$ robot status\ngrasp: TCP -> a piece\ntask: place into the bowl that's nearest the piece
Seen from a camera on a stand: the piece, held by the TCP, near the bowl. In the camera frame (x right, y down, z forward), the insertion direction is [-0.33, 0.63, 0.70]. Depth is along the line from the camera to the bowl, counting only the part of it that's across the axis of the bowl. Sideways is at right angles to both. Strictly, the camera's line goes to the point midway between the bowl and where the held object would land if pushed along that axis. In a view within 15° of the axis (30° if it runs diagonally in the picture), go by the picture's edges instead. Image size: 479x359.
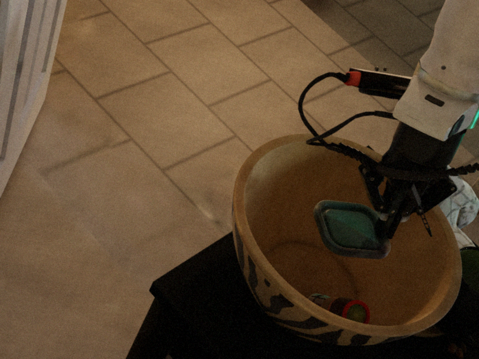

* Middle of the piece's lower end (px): (350, 230)
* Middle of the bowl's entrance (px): (331, 253)
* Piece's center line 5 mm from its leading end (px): (352, 228)
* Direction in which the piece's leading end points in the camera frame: [-0.29, 0.73, 0.62]
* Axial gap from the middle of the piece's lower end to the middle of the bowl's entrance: 51 mm
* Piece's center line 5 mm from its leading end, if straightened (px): (352, 228)
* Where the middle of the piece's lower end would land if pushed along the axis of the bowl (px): (334, 253)

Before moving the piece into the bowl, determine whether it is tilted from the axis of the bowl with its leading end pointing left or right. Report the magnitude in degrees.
Right, 5°

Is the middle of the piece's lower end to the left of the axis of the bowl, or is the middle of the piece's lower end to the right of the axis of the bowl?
Right

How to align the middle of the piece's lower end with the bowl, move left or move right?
Left

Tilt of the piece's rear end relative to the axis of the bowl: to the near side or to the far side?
Far side

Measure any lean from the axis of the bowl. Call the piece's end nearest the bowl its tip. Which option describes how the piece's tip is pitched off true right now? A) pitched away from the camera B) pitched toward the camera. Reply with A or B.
B
